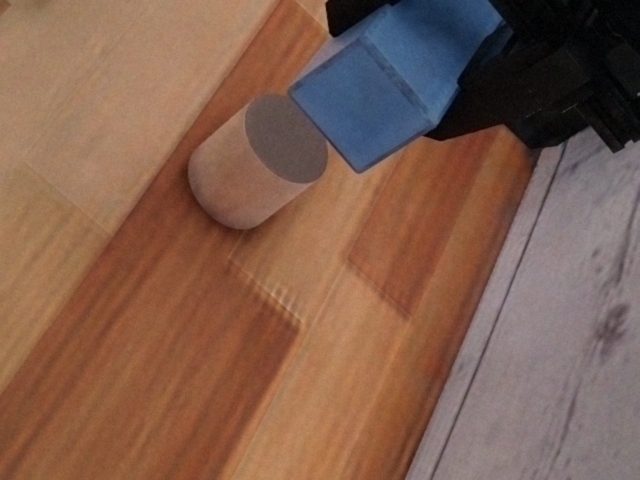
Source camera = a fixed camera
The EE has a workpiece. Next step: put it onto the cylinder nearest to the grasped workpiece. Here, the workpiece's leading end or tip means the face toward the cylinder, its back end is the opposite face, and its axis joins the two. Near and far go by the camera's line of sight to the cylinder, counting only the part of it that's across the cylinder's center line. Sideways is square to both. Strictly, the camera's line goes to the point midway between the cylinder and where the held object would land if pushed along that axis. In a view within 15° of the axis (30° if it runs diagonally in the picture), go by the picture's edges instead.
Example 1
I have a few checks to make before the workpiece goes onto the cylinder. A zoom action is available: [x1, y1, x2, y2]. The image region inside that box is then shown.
[190, 0, 550, 360]
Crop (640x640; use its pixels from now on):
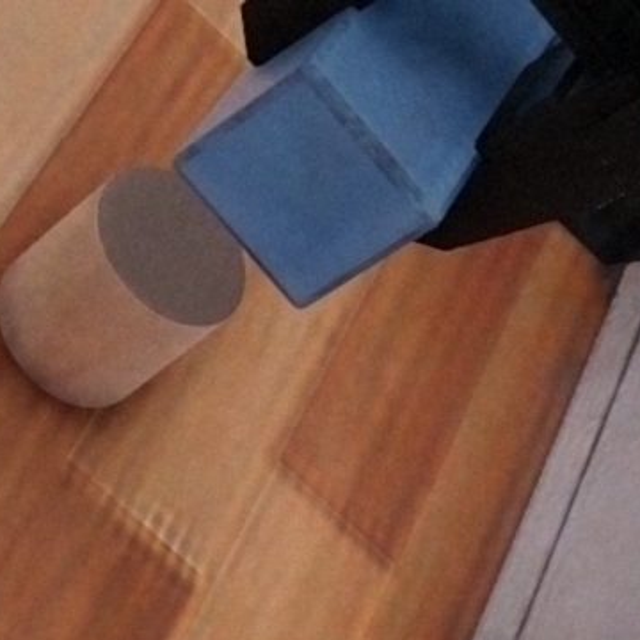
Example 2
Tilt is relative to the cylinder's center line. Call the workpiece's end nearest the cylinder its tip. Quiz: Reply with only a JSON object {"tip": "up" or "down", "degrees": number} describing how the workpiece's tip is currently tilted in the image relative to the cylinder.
{"tip": "up", "degrees": 4.1}
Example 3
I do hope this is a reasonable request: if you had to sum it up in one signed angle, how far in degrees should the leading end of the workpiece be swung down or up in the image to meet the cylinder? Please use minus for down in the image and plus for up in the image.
-4.1°
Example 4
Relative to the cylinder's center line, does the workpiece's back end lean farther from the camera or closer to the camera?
farther
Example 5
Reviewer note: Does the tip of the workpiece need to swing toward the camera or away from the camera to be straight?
The tip needs to swing 2.5° away from the camera.
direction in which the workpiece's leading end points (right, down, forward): [-0.65, 0.39, 0.65]
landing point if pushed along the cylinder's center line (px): (174, 246)
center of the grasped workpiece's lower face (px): (311, 134)
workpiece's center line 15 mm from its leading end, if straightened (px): (375, 81)
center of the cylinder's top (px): (173, 244)
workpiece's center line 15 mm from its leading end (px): (382, 86)
